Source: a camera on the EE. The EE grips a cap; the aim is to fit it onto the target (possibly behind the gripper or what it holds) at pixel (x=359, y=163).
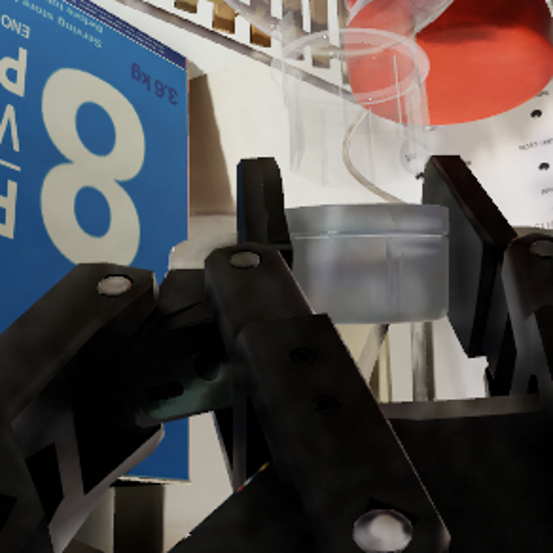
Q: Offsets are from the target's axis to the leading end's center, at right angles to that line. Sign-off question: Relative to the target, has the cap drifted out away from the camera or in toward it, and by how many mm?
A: In toward the camera, 2 mm
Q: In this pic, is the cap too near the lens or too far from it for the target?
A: Too near
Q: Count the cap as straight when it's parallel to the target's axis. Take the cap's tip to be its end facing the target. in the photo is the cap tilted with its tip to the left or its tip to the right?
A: right
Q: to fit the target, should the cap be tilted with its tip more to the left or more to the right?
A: left
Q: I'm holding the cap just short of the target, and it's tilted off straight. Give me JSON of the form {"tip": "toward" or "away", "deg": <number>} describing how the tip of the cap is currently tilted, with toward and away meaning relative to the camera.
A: {"tip": "toward", "deg": 15.5}
